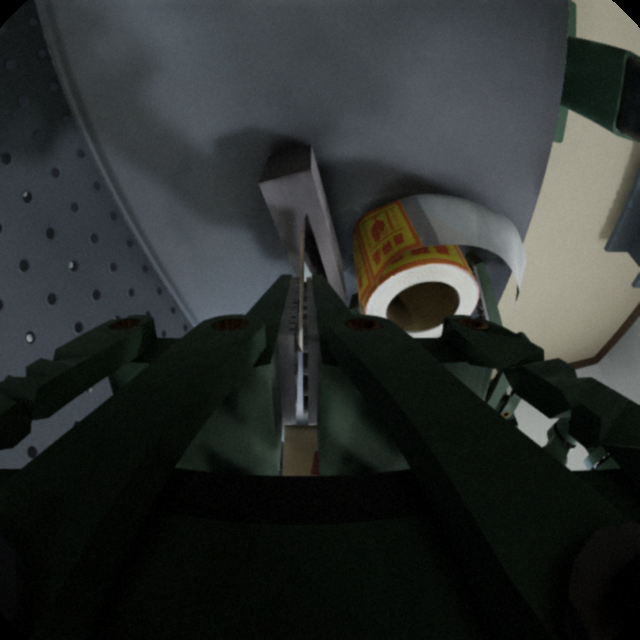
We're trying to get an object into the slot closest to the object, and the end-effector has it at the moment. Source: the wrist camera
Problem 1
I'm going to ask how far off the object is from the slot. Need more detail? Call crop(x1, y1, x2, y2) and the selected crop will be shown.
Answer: crop(200, 160, 360, 320)
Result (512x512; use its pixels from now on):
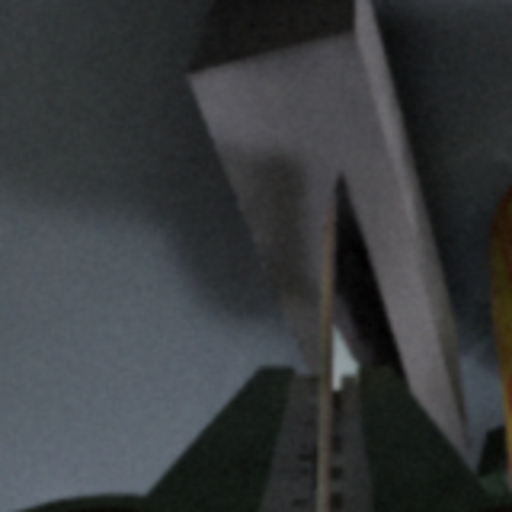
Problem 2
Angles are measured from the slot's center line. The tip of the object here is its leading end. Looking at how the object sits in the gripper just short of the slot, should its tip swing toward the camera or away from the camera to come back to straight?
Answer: Its tip should swing 5.9° away from the camera.
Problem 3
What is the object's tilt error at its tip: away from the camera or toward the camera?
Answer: The tip is off by 5.9° toward the camera.
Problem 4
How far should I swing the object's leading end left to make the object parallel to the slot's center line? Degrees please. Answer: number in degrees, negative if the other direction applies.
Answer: -0.4
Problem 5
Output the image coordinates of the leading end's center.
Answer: (356, 320)
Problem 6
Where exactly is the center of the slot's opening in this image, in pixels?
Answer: (358, 316)
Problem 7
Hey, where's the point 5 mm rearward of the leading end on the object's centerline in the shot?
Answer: (356, 343)
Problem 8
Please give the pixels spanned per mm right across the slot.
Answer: 6.3
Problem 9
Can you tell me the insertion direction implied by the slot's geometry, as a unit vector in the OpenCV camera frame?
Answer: [-0.02, -0.78, 0.63]
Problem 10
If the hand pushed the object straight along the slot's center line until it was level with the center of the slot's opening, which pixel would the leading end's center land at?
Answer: (356, 308)
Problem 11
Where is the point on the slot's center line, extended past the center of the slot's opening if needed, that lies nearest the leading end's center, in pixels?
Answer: (358, 328)
